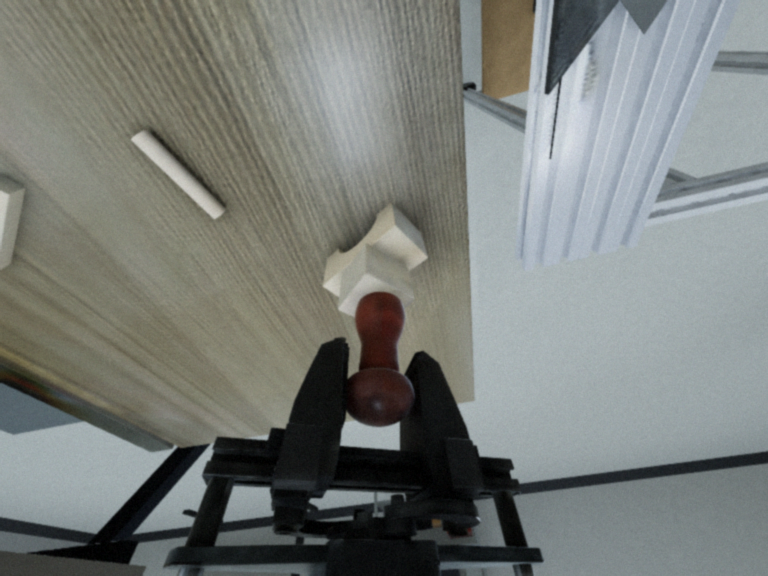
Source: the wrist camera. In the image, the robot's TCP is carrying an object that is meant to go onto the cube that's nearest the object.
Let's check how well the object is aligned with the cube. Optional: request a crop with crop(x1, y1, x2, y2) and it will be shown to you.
crop(260, 200, 490, 430)
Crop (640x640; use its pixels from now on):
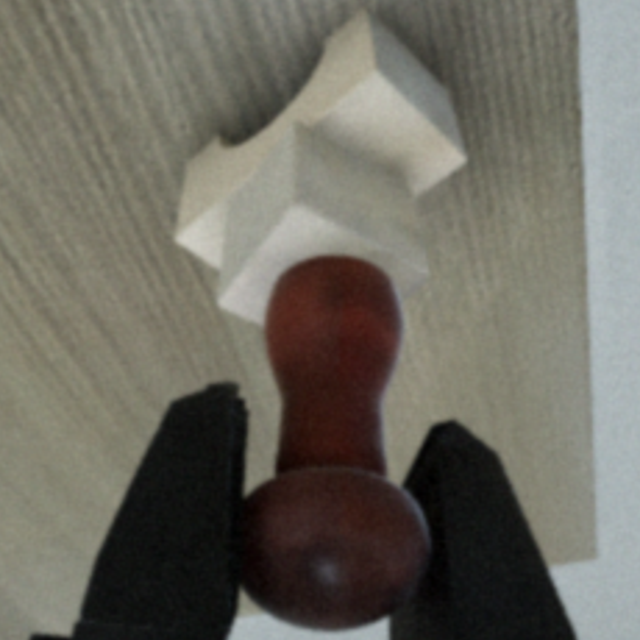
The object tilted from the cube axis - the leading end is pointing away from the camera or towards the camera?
Towards
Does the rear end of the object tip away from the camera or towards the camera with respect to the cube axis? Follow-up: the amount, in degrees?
Away, 2°
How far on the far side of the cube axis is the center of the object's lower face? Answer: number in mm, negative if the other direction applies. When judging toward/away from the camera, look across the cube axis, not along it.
-0.1
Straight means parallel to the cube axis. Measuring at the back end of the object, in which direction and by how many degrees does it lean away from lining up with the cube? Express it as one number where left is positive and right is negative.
+4°
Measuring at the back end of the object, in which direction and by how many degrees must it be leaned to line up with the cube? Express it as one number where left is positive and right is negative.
-4°
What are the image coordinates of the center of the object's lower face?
(334, 299)
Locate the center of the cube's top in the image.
(321, 292)
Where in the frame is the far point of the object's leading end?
(337, 342)
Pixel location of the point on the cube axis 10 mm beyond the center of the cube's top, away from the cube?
(323, 331)
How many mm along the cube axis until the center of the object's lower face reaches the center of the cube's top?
2.3 mm
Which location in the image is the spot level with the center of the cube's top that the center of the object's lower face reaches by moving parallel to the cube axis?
(334, 291)
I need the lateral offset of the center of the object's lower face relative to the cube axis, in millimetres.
2.4 mm
